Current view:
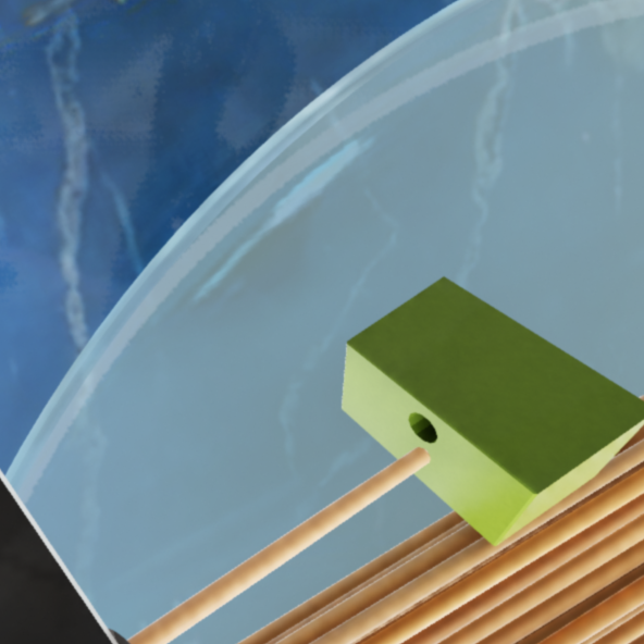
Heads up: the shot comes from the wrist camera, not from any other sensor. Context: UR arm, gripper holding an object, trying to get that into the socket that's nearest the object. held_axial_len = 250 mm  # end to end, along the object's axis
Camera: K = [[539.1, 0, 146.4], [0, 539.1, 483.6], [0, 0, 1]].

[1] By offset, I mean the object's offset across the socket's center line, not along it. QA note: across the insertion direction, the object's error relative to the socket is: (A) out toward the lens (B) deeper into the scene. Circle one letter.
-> A
